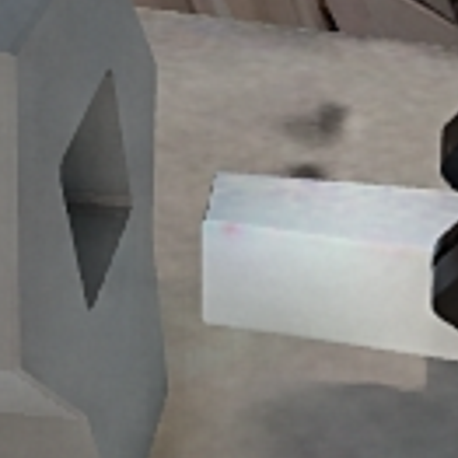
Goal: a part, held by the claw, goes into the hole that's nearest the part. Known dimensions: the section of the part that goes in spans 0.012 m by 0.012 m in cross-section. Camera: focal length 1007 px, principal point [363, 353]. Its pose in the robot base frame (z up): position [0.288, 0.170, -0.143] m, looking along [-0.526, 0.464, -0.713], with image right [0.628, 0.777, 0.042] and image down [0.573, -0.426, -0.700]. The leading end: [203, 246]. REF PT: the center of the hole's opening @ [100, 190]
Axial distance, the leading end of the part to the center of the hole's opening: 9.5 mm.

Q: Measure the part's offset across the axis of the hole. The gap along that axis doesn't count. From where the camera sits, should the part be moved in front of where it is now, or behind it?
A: in front
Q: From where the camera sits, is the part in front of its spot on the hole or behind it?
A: behind
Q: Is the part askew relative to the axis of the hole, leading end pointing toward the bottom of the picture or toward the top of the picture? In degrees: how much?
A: 1 degree up
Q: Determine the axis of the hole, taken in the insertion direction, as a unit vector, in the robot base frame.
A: [-0.69, -0.72, 0.00]
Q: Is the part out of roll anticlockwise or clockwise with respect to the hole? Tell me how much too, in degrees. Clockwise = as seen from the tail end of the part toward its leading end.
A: 10 degrees clockwise
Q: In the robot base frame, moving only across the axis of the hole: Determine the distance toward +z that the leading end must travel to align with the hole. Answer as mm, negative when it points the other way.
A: 6
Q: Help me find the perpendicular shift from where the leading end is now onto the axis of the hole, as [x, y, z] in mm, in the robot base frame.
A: [0.0, 0.0, 5.8]
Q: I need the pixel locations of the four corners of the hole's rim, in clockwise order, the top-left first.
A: [111, 62], [133, 207], [88, 317], [57, 166]
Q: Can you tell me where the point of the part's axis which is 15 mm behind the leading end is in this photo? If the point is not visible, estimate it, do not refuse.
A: [355, 262]
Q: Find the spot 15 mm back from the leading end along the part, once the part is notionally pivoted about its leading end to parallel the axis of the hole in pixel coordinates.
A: [355, 259]
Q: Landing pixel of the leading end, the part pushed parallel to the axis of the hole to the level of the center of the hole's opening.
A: [108, 237]
